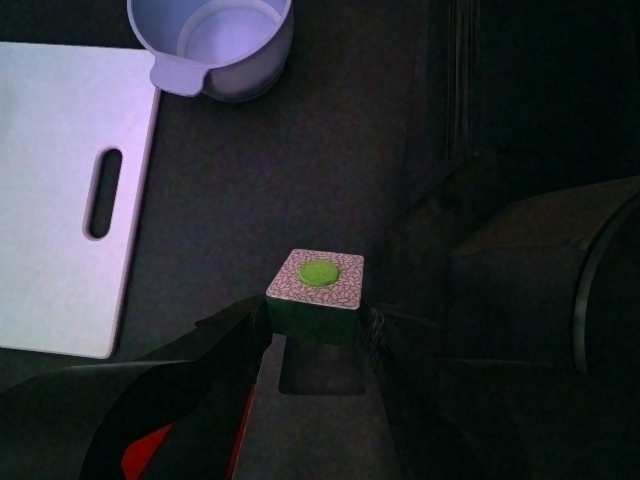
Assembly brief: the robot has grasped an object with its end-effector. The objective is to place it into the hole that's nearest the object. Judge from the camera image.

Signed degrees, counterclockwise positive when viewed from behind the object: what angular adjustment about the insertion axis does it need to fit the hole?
+11
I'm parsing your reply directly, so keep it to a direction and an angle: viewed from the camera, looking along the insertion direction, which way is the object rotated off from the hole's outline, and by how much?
clockwise 11°
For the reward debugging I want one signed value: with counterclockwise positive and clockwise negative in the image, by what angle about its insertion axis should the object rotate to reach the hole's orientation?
11°
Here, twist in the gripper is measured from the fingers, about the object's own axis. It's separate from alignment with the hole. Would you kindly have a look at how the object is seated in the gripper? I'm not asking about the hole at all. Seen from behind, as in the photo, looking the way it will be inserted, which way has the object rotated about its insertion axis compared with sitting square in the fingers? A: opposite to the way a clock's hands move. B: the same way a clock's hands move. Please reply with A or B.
B
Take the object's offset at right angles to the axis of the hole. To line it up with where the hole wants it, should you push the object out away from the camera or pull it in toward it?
Pull in
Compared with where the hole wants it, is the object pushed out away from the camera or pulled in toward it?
Pushed out
